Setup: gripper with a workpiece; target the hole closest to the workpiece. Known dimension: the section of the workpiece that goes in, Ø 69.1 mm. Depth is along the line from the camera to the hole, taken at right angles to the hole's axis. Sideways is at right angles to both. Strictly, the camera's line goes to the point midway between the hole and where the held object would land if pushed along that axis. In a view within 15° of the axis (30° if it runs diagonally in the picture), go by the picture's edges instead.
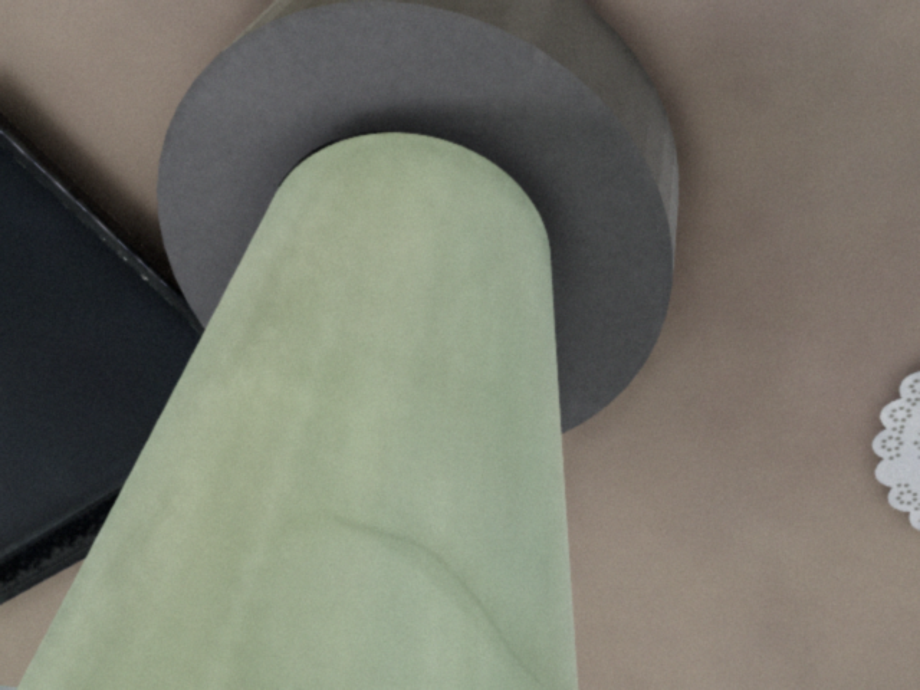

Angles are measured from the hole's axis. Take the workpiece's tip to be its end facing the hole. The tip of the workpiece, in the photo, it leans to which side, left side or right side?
left
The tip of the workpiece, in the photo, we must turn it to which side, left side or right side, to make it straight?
right
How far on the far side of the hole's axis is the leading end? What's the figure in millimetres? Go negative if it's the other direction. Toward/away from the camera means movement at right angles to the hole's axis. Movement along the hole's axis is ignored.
-10.0
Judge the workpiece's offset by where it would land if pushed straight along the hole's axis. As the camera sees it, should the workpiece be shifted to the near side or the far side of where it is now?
the far side
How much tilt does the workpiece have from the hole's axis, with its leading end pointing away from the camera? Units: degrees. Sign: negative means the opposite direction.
-4
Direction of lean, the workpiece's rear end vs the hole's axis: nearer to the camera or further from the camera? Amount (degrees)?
4° further
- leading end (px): [409, 247]
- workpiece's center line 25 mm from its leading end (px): [394, 320]
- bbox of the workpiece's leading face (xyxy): [274, 129, 546, 345]
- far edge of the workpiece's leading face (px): [367, 335]
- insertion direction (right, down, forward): [0.21, -0.60, 0.77]
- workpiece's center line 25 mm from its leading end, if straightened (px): [380, 309]
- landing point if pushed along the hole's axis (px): [415, 233]
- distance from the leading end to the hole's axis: 10.1 mm
